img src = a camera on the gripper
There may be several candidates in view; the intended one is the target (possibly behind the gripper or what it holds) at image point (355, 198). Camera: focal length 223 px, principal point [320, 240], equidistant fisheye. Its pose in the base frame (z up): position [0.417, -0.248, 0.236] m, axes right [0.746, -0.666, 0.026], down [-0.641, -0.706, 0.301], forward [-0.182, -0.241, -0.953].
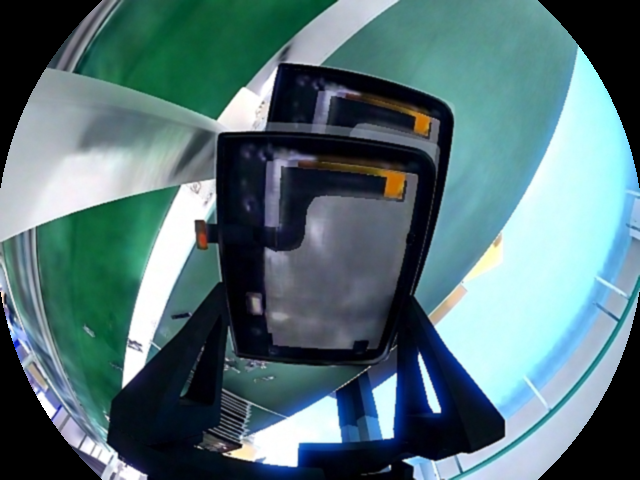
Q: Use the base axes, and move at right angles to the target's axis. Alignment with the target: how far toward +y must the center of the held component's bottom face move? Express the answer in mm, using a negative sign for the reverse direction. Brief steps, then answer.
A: Move to the right ≈ 27.4 mm, along [0.93, -0.37, 0.00]
Move further from the camera ≈ -25.6 mm, along [-0.37, -0.93, 0.00]
y: 27.4 × -0.37 + -25.6 × -0.93 = 13.7 mm
Final answer: +13.7
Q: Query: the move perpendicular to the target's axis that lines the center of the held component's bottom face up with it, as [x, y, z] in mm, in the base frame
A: [35.0, 13.6, 0.0]
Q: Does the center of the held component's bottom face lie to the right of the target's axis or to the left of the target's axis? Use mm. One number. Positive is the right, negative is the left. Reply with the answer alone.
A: -27.4
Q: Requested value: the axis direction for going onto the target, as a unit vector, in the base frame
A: [0.00, 0.00, -1.00]
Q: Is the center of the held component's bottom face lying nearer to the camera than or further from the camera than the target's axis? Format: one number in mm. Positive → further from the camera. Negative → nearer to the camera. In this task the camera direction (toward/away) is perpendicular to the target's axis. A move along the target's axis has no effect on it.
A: +25.6
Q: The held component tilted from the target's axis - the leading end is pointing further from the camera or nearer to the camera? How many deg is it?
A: 1° nearer
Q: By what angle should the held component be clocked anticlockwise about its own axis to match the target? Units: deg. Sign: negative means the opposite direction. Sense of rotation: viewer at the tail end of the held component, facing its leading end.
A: -4
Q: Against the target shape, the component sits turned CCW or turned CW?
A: CCW
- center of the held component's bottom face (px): [318, 270]
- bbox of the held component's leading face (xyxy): [216, 124, 440, 360]
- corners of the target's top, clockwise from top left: [278, 61], [456, 105], [407, 314], [249, 298]
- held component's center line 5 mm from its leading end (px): [318, 275]
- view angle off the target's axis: 13°
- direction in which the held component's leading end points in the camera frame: [-0.01, -0.33, 0.94]
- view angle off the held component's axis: 27°
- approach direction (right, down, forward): [-0.03, -0.30, 0.95]
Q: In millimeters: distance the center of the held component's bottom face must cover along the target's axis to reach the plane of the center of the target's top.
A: Unclear from nearly end-on: about 3 to 14 mm. A look from the side would help.
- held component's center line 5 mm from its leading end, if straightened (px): [318, 275]
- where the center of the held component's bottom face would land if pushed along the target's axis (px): [318, 266]
